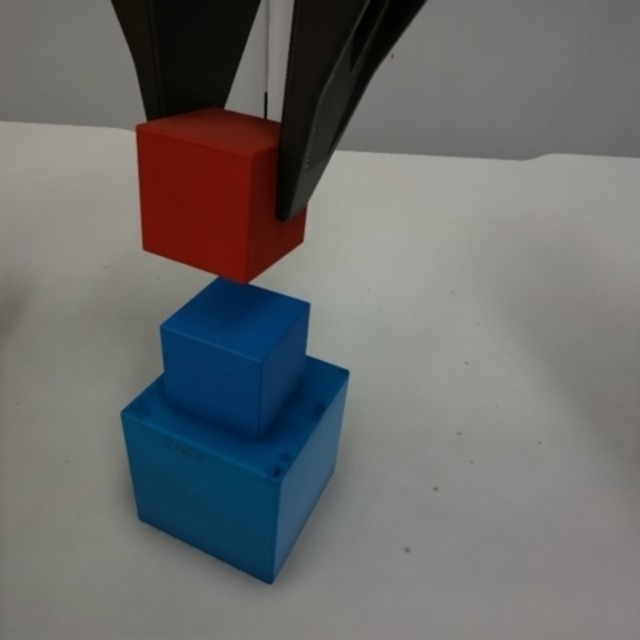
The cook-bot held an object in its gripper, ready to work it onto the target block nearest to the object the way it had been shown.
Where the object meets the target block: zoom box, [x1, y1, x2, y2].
[40, 30, 400, 390]
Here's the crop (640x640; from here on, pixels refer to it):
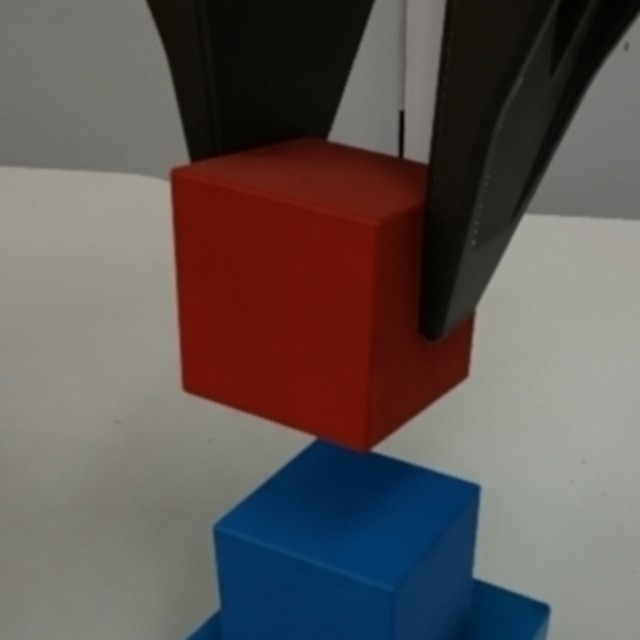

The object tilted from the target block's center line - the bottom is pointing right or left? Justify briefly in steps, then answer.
Bottom at [332, 385]
20 mm back along its center line: [337, 242]
If it were straight, that would be at [331, 244]
The difference has a component of 6.3 px right
At about 7.95 px/mm, that's 6.3 / 7.95 = 0.8 mm
Its back end leans asin(0.8 / 20) = 2° that way, so its bottom points left
So: Left

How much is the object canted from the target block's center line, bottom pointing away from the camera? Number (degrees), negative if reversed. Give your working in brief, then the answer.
If it were straight, the object would be seen about 62° from end-on
It's seen about 65° from end-on
Its back end leans 65 - 62 = 3° farther from the camera, so its bottom points closer to the camera
So: -3

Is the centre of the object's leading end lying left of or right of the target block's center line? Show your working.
Bottom at [332, 385], target block at [353, 502]
Gap along the axis ≈ 18.4 mm
Pushed straight on, it lands at [334, 495]
Its miss has a component of 18.9 px left
Scale that way ≈ 6.8 px/mm
Offset = 18.9 / 6.8 = 2.8 mm
So: Left

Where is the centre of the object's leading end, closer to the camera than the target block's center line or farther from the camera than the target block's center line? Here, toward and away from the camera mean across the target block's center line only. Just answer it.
Farther

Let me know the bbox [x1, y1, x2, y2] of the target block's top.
[208, 432, 484, 589]

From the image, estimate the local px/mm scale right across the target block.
6.8

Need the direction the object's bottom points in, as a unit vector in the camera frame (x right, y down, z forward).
[-0.12, 0.84, 0.52]
